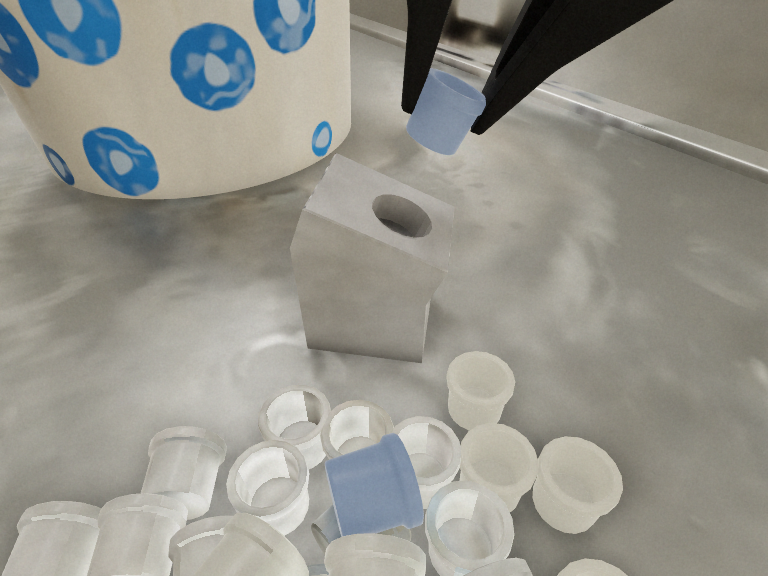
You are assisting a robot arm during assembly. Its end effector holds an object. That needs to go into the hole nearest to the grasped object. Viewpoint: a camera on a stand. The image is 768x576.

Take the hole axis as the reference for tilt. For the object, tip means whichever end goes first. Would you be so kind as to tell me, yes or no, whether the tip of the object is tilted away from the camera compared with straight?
No

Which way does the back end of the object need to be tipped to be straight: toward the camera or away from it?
The back end needs to be tipped toward the camera.

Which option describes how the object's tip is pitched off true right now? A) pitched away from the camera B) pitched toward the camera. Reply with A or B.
B

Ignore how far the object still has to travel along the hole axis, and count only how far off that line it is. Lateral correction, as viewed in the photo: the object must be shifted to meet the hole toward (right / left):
Right

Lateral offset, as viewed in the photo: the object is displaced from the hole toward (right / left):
Left

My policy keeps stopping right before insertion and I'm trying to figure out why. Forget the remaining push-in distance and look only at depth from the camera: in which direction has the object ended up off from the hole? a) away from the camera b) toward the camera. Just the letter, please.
a

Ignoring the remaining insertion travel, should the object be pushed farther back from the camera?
No.
